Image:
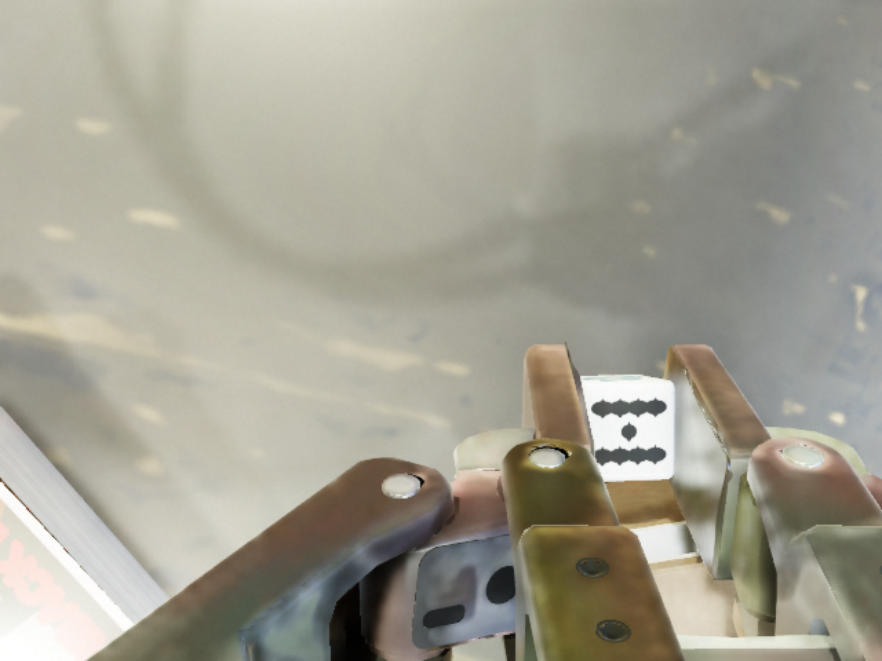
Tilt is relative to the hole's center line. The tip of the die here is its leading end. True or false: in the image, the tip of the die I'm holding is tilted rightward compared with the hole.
False
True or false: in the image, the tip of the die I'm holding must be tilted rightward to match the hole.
True
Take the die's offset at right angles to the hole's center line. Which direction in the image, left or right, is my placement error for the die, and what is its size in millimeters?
Left, 4.1 mm
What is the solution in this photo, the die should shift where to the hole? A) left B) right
B
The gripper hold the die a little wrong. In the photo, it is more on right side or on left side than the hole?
Left side
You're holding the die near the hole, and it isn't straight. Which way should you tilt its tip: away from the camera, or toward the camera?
away
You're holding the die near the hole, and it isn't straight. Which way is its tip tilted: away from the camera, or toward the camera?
toward
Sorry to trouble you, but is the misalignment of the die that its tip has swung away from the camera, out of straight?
No
